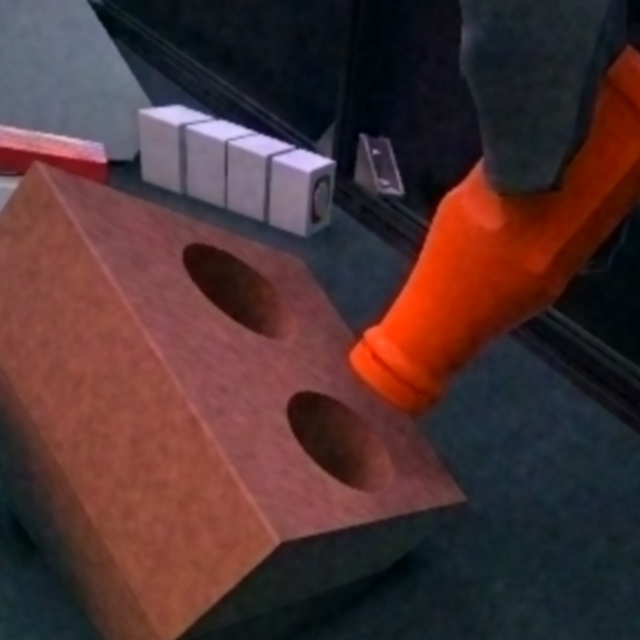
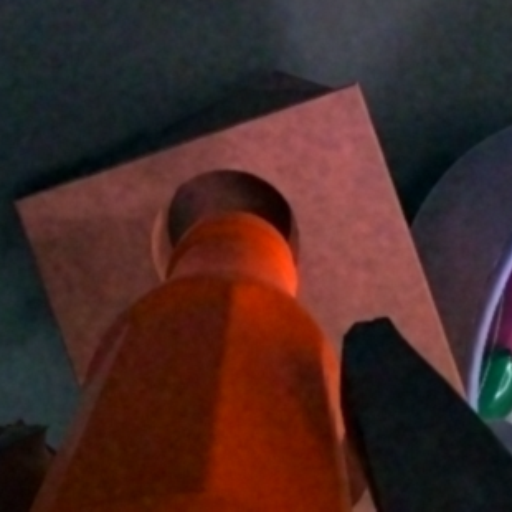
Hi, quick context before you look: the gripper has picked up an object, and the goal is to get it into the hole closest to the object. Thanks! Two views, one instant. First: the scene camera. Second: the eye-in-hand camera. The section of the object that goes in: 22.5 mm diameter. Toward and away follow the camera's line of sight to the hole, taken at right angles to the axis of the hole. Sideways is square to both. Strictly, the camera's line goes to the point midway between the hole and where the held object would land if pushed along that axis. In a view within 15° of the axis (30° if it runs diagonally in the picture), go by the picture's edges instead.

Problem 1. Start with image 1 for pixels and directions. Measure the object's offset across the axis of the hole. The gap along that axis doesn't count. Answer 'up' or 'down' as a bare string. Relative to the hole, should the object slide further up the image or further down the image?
down
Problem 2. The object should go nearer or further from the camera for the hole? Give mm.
Further, 1 mm.
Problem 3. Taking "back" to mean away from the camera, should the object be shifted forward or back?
back
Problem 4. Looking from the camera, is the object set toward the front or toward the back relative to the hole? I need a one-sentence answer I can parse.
It is set toward the front.
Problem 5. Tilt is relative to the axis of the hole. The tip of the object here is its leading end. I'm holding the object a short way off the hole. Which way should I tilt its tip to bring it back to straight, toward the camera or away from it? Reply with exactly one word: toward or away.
away
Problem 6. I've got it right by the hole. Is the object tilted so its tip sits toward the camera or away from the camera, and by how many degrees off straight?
Tip toward the camera, 8.7°
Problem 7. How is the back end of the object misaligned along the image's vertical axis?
Tilted up
